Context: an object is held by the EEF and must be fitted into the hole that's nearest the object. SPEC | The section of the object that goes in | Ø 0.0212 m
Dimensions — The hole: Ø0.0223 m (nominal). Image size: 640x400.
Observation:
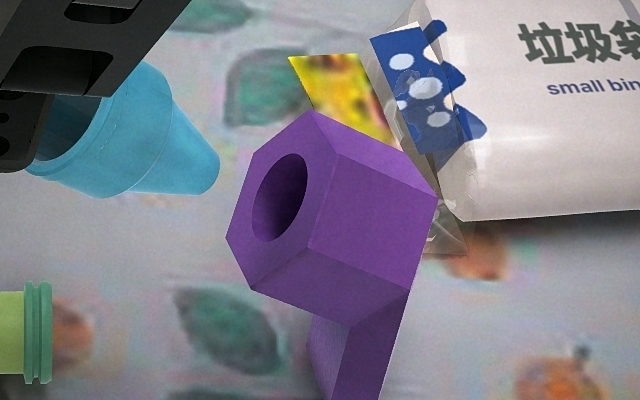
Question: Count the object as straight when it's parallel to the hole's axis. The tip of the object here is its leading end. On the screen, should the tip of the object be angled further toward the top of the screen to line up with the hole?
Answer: Yes
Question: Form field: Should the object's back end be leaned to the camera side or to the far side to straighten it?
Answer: The back end should be leaned 12° to the far side.
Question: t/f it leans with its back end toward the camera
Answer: true
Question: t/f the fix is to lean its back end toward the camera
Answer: false
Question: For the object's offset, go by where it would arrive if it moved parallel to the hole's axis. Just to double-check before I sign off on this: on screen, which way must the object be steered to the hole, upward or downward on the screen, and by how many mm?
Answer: Upward, 1.6 mm
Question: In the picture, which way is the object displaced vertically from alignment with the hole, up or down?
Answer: Down
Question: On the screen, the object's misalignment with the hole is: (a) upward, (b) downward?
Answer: (b) downward
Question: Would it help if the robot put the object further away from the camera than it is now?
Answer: Yes
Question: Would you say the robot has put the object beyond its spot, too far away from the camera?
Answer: No
